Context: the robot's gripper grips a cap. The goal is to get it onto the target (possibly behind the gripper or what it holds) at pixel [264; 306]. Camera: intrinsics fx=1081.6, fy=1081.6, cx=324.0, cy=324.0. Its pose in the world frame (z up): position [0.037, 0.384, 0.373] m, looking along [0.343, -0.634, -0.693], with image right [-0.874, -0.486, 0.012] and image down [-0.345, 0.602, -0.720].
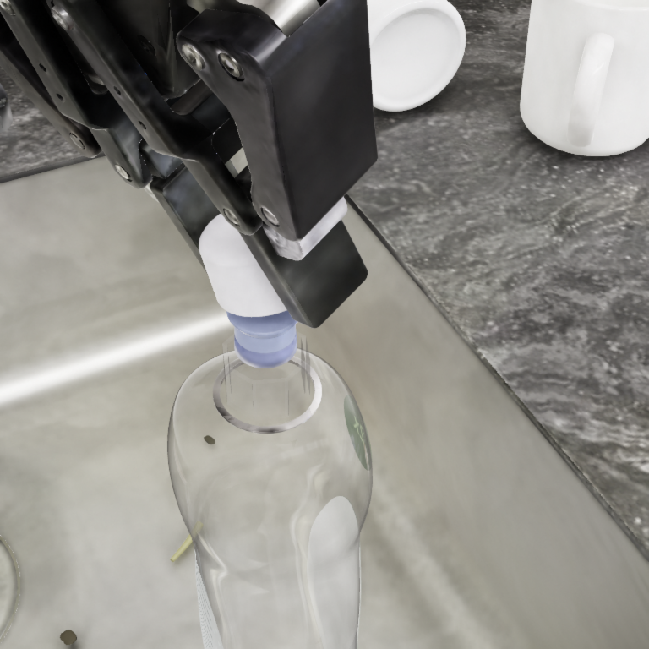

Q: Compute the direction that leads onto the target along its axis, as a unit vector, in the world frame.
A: [0.00, 0.00, -1.00]

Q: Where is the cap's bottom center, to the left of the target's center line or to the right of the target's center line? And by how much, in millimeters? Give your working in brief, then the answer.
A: Bottom at (273, 280), target at (264, 306)
Gap along the axis ≈ 6.3 mm
Pushed straight on, it lands at (273, 297)
Its miss has a component of 9.5 px to the right
Scale that way ≈ 3.67 px/mm
Offset = 9.5 / 3.67 = 2.6 mm
Answer: 2.6 mm right

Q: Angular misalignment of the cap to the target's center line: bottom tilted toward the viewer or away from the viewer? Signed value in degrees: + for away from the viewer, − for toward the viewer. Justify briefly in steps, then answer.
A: Bottom at (273, 280)
10 mm back along its center line: (262, 250)
If it were straight, that would be at (272, 251)
The difference has a component of 3.1 px away from the viewer
At about 2.44 px/mm, that's 3.1 / 2.44 = 1.3 mm
Its back end leans asin(1.3 / 10) = 7° that way, so its bottom points toward the viewer
Answer: -7

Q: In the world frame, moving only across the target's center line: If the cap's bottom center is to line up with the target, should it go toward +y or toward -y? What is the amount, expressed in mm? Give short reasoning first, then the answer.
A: Move to the right ≈ -2.6 mm, along [-0.84, -0.54, 0.00]
Move away from the viewer ≈ -3.6 mm, along [0.54, -0.84, 0.00]
y: -2.6 × -0.54 + -3.6 × -0.84 = 4.4 mm
Answer: 4.4 mm +y

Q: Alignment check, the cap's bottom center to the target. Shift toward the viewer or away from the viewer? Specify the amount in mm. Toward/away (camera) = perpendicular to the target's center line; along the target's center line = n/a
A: 3.6 mm toward

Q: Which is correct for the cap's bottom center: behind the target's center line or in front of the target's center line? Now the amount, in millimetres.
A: 3.6 mm behind

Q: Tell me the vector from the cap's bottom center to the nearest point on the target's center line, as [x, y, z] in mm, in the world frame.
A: [0.2, 4.5, 0.0]

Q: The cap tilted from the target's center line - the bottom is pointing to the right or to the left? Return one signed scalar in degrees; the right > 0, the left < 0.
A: +14

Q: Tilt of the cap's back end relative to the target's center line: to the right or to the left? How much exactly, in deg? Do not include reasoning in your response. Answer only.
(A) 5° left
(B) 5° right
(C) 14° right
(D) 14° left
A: D

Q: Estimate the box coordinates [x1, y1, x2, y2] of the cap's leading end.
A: [216, 246, 330, 317]

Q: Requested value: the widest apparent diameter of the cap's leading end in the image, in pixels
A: 118

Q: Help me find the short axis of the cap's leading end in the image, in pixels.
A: 64

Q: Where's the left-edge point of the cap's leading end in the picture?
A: (216, 294)

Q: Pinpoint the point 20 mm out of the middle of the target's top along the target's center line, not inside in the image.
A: (262, 250)

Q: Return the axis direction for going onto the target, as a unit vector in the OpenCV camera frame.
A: [-0.01, 0.72, 0.69]

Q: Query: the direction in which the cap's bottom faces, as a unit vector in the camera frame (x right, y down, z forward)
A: [0.25, 0.77, 0.59]

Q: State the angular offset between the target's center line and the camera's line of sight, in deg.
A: 47
